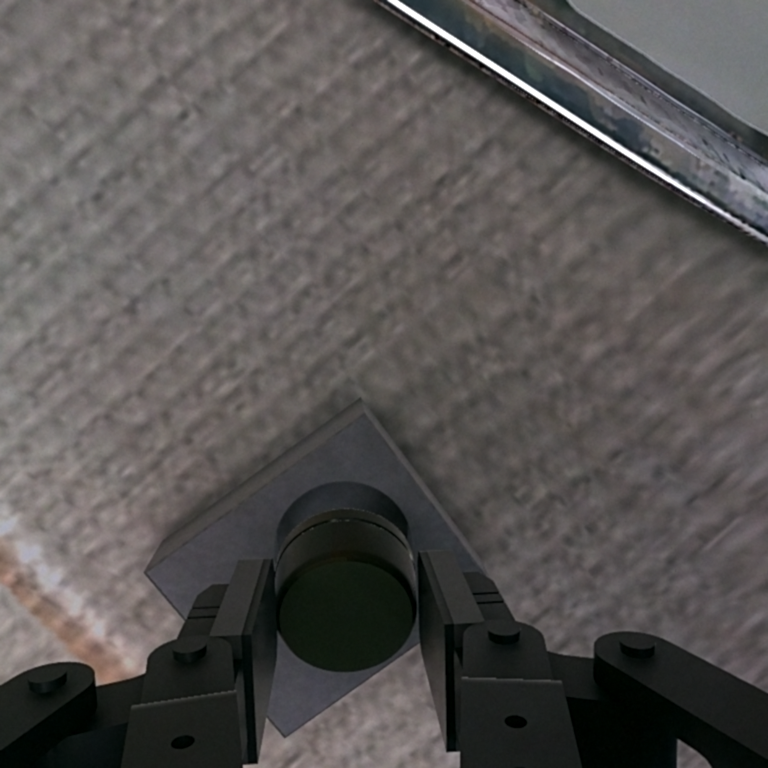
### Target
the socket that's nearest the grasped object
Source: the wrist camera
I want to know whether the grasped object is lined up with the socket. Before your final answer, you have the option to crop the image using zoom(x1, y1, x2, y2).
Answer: zoom(190, 400, 470, 680)
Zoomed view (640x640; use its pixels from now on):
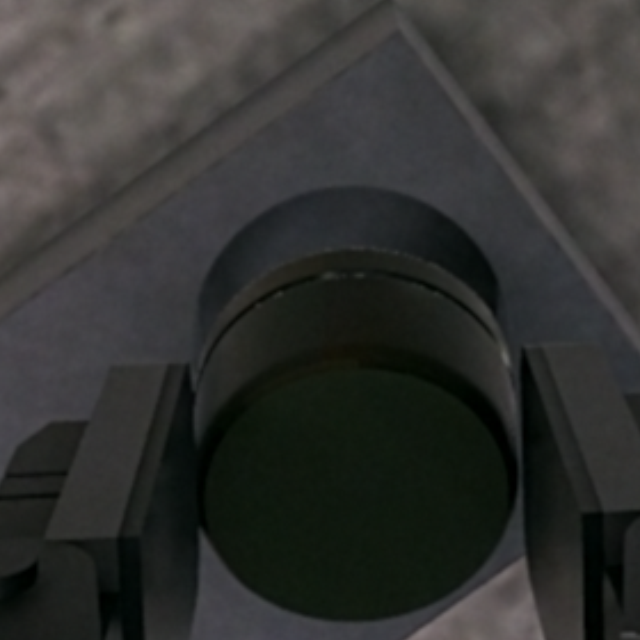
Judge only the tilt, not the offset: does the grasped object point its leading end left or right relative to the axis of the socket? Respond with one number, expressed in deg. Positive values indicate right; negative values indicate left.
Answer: 1
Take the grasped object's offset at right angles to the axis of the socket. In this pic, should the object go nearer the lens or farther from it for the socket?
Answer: Farther
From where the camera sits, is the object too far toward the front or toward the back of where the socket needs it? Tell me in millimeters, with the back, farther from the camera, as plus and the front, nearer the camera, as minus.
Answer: -3 mm
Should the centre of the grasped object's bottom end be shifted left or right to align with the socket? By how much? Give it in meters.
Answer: 0.000 m
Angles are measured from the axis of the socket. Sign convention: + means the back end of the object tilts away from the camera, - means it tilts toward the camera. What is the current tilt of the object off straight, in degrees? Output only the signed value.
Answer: +11
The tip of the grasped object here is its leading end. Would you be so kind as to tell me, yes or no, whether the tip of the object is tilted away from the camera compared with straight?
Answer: No
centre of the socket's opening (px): [350, 338]
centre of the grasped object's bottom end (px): [355, 383]
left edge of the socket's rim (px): [191, 350]
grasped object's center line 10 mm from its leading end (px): [356, 443]
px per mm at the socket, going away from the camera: 8.4
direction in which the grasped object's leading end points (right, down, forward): [-0.06, -0.34, 0.94]
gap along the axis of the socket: 0.020 m
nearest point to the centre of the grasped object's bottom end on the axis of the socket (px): [355, 413]
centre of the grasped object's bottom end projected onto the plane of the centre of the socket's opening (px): [350, 311]
